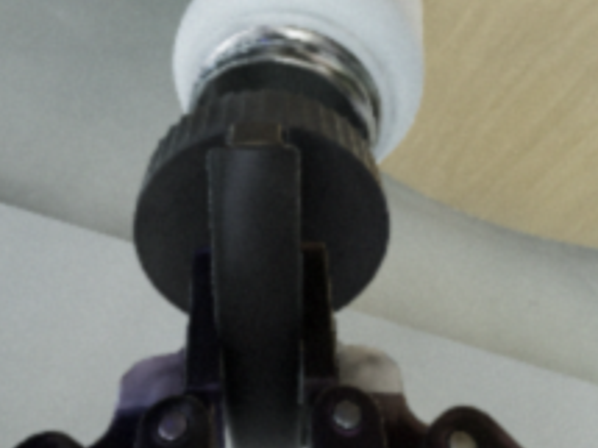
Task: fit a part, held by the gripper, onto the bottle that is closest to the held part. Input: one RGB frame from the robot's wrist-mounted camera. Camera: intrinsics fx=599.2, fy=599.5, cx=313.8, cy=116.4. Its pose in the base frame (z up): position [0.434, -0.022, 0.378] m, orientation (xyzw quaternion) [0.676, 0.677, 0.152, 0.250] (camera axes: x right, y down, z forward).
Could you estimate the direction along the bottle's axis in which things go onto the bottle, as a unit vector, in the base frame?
[0.00, 0.00, -1.00]
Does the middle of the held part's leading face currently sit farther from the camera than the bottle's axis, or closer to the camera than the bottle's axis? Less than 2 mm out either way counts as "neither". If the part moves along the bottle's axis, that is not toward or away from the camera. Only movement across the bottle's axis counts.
Farther
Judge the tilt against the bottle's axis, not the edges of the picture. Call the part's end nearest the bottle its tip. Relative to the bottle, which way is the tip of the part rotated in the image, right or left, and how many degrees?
Left, 9 degrees
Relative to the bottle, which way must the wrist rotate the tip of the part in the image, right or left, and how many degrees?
Right, 9 degrees
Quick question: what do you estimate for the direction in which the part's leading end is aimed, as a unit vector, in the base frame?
[0.12, -0.21, -0.97]
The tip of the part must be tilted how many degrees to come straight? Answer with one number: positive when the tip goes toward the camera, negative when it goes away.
+10°
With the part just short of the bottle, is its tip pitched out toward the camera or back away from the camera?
Back away from the camera
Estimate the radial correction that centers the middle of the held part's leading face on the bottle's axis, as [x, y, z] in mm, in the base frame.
[-8.8, 1.5, 0.0]
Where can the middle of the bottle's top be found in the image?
(277, 139)
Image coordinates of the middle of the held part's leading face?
(264, 195)
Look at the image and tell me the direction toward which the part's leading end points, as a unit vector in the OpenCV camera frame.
[-0.07, -0.44, 0.90]
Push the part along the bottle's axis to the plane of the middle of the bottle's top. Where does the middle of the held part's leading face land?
(274, 162)
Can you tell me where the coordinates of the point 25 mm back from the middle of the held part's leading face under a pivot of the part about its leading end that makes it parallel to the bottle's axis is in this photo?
(244, 258)
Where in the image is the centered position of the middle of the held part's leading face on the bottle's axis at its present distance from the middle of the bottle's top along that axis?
(266, 172)
